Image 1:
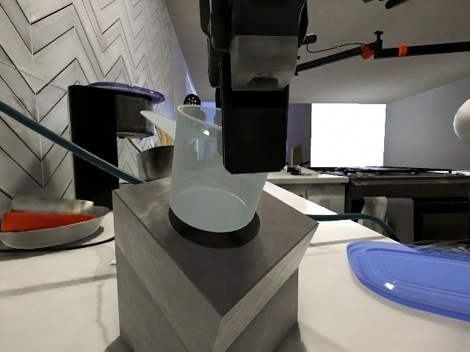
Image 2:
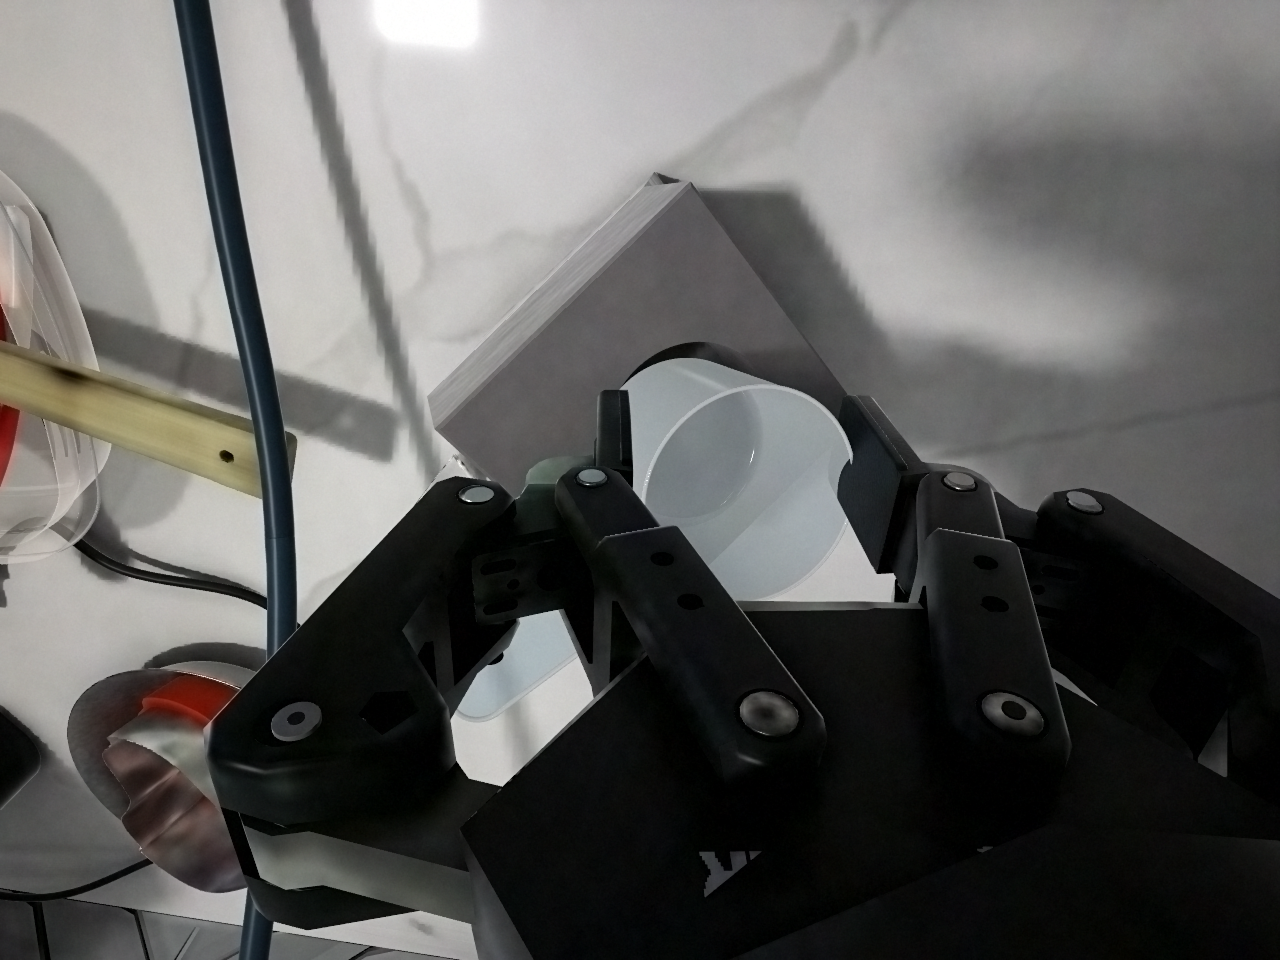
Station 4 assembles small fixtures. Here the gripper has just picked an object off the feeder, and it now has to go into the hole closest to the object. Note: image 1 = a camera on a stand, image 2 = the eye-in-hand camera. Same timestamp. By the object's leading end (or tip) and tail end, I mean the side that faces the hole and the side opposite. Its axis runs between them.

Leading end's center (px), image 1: (212, 206)
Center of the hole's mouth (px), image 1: (215, 213)
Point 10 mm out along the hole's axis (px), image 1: (219, 198)
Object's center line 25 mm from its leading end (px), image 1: (221, 164)
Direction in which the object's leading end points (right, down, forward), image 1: [-0.23, 0.89, 0.40]
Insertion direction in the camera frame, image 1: [-0.20, 0.88, 0.43]
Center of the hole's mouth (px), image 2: (693, 432)
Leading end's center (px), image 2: (678, 443)
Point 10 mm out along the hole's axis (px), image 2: (708, 442)
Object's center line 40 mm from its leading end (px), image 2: (738, 488)
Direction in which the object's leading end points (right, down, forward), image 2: [-0.27, -0.29, 0.92]
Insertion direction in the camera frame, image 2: [-0.30, -0.31, 0.90]
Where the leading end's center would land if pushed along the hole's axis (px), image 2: (676, 442)
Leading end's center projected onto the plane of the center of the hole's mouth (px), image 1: (211, 208)
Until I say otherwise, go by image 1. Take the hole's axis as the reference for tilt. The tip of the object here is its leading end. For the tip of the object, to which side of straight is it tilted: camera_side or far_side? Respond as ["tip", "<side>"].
["tip", "camera_side"]
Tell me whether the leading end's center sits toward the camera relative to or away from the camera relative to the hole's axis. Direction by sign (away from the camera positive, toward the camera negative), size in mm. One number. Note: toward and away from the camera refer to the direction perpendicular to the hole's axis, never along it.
4.3
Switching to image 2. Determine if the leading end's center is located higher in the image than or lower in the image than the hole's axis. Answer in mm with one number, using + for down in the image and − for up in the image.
2.1
